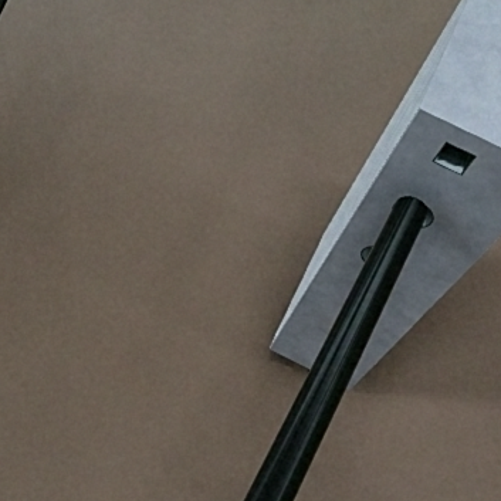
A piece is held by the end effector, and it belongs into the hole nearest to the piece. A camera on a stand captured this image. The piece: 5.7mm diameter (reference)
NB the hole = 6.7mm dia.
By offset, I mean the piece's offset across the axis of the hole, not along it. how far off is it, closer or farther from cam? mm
closer, 3.5 mm

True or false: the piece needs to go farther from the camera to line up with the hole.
True

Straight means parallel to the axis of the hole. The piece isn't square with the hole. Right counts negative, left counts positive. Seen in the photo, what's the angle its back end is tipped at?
2.2°

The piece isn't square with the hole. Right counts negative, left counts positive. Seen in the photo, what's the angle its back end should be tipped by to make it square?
-2.2°

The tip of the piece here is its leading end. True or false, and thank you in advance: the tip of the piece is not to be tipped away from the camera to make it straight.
True
